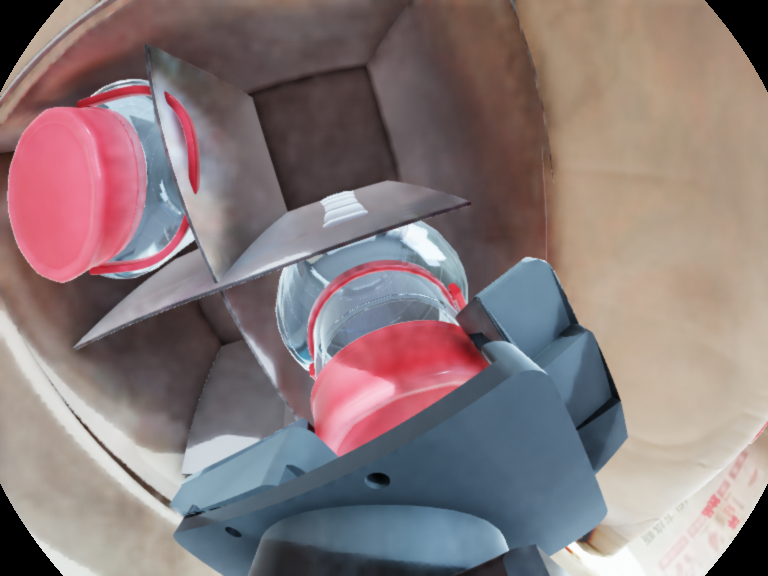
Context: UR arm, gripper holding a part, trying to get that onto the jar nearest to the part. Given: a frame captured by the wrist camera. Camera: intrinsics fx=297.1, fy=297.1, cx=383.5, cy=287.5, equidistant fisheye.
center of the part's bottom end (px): (404, 396)
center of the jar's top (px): (396, 367)
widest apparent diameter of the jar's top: 159 px
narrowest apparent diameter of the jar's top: 120 px
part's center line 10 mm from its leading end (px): (409, 409)
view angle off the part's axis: 51°
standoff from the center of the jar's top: 15 mm
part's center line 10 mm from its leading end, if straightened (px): (409, 408)
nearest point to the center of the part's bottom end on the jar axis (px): (403, 384)
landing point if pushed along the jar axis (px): (398, 380)

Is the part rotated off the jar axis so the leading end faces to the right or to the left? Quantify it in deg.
0°

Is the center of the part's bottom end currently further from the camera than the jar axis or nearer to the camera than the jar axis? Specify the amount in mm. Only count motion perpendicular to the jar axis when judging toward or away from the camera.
10 mm further

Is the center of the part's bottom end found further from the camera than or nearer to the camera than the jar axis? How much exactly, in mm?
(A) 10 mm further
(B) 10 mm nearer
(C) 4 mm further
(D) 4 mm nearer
A

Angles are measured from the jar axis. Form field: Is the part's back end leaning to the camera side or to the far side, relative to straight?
The back end leans 4° to the far side.

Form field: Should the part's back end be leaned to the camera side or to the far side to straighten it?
The back end should be leaned 4° to the camera side.
